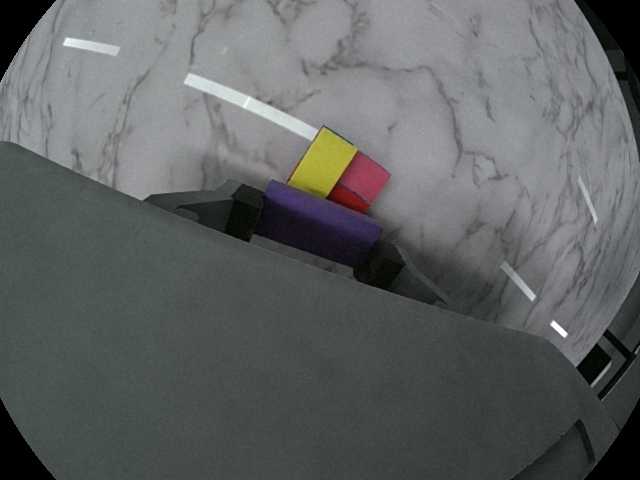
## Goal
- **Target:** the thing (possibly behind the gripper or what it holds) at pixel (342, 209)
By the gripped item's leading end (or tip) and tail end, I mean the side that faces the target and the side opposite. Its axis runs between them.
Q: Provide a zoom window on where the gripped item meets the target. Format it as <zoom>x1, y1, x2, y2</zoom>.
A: <zoom>210, 140, 370, 300</zoom>
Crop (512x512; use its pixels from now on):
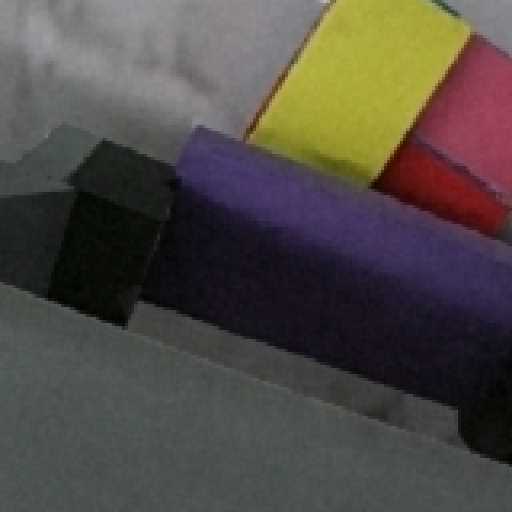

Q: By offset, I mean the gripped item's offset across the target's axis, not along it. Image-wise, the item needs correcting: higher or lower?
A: Lower

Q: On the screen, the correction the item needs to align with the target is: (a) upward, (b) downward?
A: (b) downward

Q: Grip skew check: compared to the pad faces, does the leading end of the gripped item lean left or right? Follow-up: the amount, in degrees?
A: 0°

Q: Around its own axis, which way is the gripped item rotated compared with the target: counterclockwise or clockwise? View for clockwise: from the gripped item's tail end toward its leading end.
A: counterclockwise

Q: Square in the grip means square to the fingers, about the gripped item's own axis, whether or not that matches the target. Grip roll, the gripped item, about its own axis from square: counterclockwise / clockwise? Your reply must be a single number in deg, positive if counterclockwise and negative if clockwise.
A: 1

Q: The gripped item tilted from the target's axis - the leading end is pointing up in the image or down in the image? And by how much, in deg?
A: up, 8°

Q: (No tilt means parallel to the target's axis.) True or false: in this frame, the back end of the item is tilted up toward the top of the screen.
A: False

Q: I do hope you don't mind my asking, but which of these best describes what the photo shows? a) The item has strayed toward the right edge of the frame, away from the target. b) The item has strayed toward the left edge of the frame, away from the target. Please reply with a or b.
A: b

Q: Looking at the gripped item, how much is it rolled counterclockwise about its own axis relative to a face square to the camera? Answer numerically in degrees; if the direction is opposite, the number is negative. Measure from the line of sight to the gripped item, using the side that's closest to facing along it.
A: -27

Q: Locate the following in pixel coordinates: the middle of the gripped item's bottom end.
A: (343, 264)

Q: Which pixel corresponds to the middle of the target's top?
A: (423, 220)

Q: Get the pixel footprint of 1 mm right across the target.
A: 6.1

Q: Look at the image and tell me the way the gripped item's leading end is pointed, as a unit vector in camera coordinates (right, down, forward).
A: [-0.04, -0.50, 0.86]

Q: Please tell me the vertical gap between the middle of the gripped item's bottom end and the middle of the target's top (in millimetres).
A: 35.6 mm

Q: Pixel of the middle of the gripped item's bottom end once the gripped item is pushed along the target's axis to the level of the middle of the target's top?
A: (336, 195)

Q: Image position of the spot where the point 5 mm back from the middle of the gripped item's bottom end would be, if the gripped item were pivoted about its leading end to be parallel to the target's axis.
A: (345, 278)
